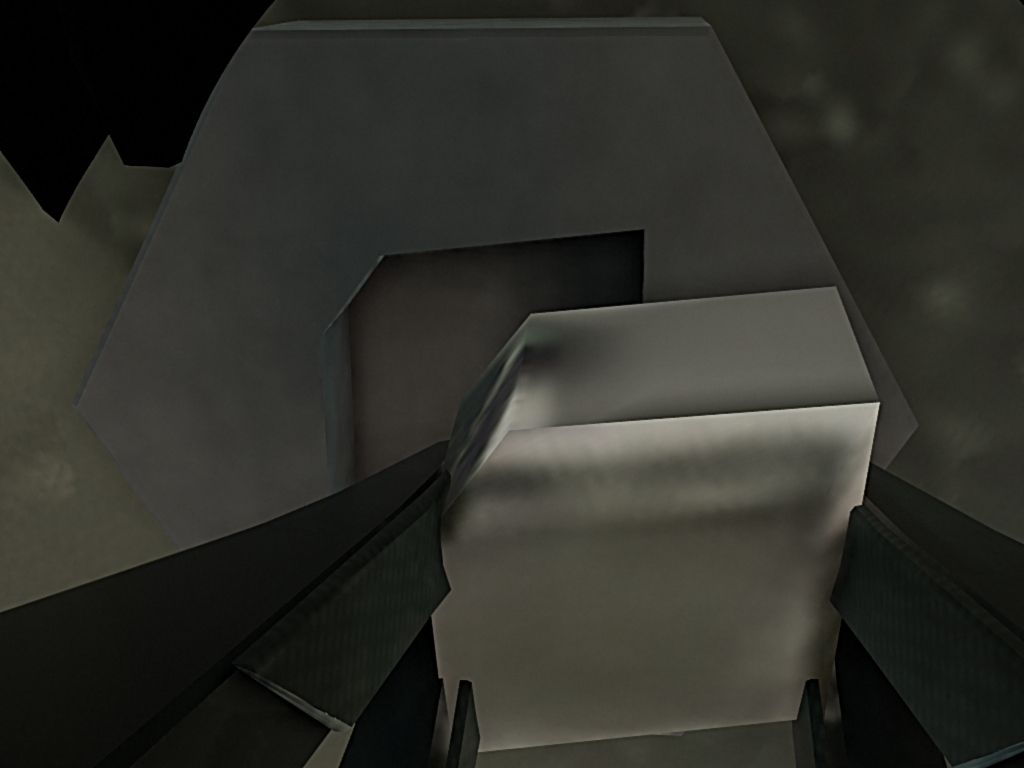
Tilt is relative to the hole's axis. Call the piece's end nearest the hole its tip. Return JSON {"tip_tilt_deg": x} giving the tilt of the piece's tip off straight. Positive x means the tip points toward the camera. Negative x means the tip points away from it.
{"tip_tilt_deg": 8.3}
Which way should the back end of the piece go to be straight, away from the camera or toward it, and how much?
Toward the camera, 8.3 degrees.
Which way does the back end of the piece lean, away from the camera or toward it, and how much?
Away from the camera, 8.3 degrees.
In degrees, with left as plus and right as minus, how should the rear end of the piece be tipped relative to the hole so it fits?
+1.9°
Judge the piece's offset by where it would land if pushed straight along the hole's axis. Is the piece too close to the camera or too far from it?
Too close
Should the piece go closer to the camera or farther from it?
Farther
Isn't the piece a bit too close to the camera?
Yes
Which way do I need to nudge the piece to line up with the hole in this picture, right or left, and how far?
Left, 16.8 mm
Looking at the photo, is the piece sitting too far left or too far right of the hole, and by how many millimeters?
Too far right, 16.8 mm
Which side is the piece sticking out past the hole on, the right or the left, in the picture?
right
